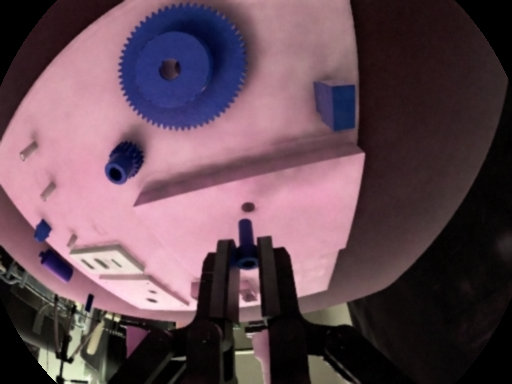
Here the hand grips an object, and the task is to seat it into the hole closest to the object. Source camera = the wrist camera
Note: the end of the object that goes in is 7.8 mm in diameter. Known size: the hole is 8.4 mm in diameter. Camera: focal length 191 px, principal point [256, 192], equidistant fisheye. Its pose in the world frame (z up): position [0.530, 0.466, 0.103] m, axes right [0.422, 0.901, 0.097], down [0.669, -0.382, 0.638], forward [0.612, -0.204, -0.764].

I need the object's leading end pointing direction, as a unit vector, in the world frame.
[0.02, -0.01, -1.00]
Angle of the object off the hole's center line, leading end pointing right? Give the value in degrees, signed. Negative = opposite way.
0
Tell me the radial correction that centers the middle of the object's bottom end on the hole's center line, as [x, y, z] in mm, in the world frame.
[1.4, 2.4, 0.0]
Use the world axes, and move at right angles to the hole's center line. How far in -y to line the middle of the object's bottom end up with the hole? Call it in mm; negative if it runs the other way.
-2.4
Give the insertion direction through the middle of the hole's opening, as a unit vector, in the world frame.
[0.00, 0.00, -1.00]
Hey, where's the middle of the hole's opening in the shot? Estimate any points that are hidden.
[248, 207]
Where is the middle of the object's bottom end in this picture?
[245, 222]
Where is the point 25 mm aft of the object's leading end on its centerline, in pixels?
[248, 261]
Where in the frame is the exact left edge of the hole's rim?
[241, 208]
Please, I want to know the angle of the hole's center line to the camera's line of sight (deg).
45 degrees
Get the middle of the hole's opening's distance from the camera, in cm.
11.6 cm
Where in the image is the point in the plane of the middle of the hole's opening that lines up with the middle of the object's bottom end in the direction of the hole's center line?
[243, 207]
